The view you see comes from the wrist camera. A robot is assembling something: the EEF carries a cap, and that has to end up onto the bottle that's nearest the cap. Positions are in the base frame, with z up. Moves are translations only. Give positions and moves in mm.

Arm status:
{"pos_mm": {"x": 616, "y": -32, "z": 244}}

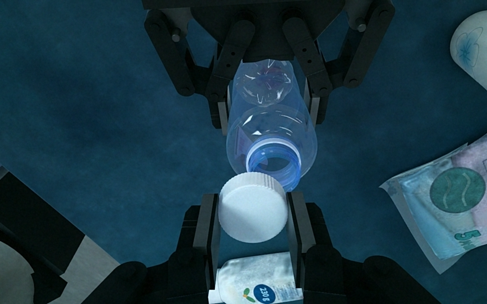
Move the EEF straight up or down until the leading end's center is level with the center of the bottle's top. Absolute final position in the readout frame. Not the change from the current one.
{"x": 616, "y": -32, "z": 214}
